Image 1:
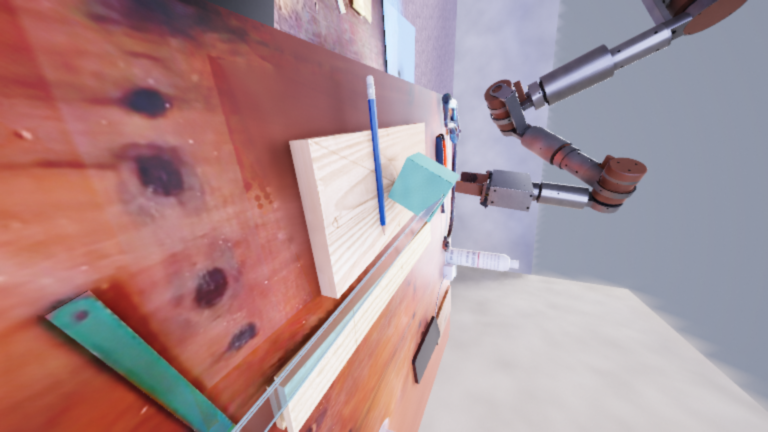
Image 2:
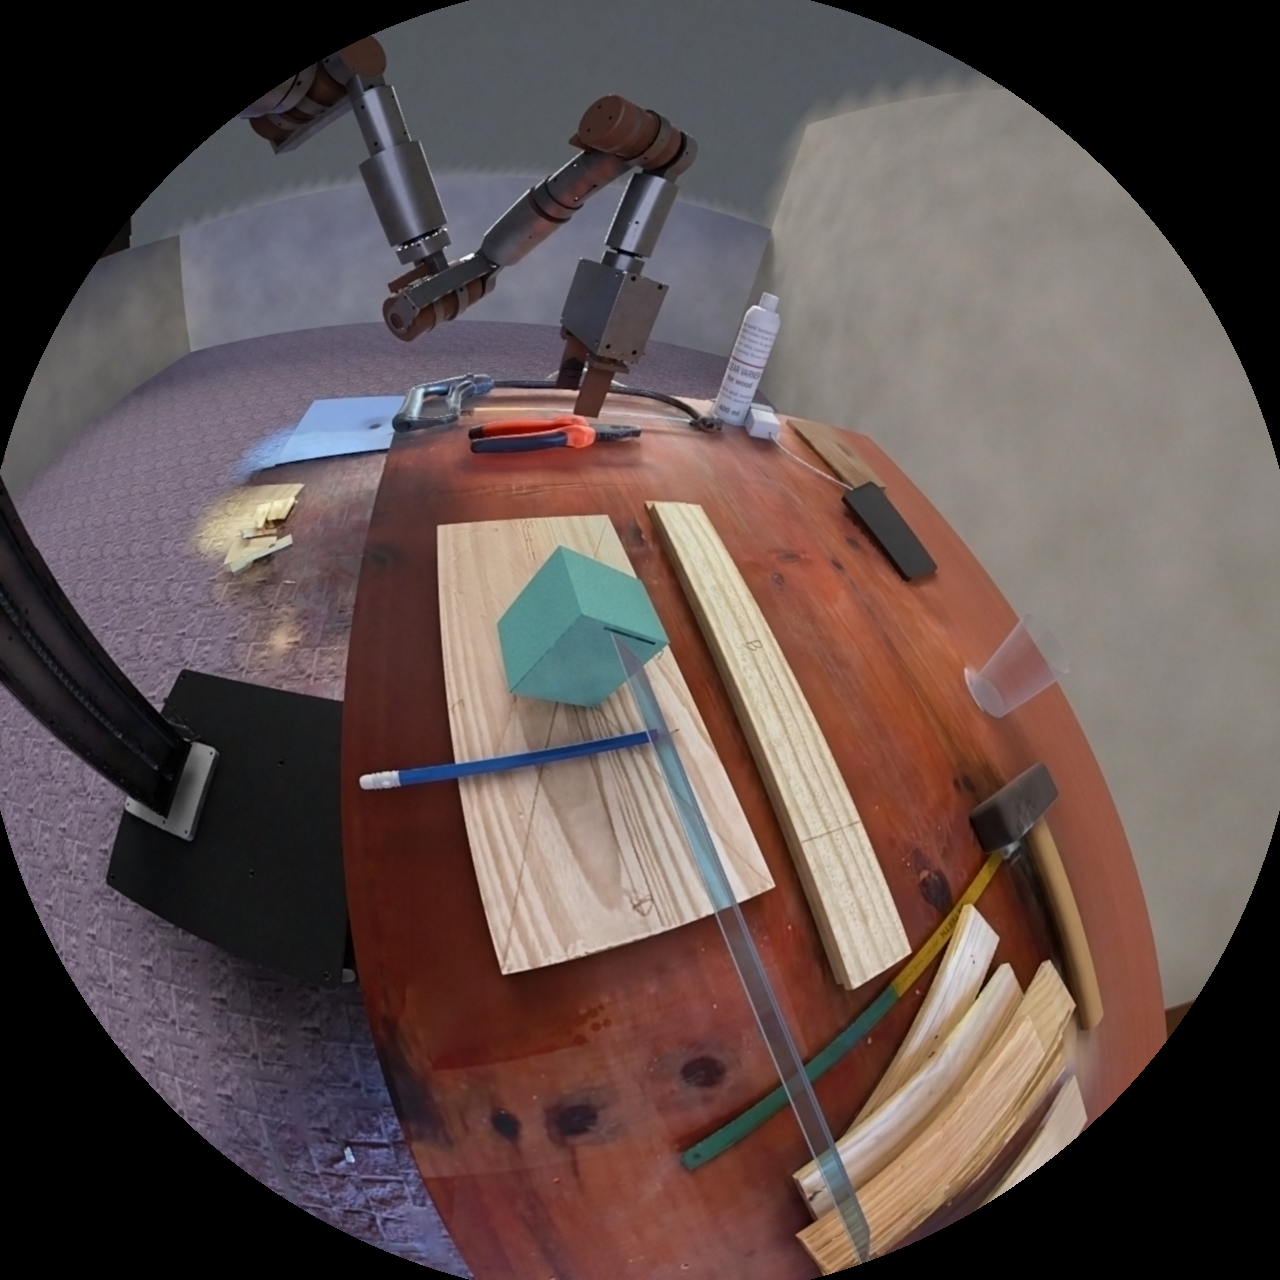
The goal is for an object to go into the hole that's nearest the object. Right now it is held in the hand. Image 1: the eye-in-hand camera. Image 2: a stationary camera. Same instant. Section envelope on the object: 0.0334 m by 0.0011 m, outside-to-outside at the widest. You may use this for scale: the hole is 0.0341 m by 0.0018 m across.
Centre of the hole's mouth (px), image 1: x=436, y=205
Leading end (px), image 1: x=432, y=204
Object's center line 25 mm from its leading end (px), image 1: x=426, y=211
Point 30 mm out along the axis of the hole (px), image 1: x=429, y=214
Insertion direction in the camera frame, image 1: [0.41, -0.35, 0.84]
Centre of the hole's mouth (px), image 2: x=631, y=636
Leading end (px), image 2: x=626, y=648
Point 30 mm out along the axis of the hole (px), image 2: x=652, y=689
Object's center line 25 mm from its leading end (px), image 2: x=643, y=692
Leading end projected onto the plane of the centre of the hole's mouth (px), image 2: x=624, y=641
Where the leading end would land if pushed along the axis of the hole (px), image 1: x=433, y=203
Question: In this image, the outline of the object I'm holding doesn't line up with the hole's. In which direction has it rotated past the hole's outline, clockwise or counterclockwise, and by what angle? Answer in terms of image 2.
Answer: Clockwise, 21.7°.
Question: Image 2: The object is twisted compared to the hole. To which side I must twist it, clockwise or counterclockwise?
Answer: Counterclockwise
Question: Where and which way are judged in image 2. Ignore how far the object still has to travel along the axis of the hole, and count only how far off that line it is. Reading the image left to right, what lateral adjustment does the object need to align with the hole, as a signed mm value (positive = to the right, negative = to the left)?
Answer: +4 mm
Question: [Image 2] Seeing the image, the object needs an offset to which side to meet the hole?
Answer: The right
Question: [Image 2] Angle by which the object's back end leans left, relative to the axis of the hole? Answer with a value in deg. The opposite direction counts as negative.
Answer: +0.5
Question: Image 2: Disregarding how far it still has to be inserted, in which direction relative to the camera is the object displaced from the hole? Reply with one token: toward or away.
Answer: away
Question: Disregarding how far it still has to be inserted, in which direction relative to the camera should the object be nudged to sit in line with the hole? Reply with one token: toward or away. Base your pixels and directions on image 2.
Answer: toward
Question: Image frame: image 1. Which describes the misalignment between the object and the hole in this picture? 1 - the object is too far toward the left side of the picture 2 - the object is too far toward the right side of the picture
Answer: 1
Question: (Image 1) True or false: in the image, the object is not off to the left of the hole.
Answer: False
